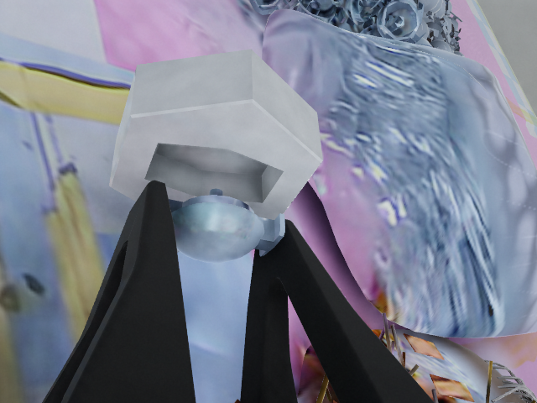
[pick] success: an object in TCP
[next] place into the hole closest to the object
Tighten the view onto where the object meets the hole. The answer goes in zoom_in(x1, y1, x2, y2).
zoom_in(70, 90, 320, 340)
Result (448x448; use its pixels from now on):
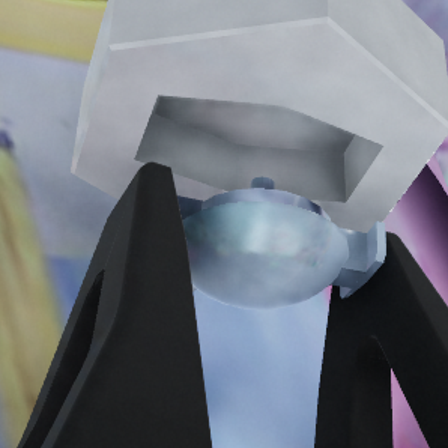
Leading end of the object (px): (262, 183)
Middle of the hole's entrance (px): (258, 152)
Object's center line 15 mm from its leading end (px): (258, 274)
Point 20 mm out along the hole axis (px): (256, 266)
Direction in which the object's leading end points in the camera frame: [-0.01, -0.84, 0.54]
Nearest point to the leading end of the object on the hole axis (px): (258, 190)
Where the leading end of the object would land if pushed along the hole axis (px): (263, 146)
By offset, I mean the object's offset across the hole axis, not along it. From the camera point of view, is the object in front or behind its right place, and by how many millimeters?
In front, 2 mm
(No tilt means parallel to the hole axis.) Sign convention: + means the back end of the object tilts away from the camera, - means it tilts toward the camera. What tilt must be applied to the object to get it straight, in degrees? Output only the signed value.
-3
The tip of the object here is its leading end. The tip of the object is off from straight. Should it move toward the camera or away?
away
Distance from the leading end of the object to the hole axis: 2 mm
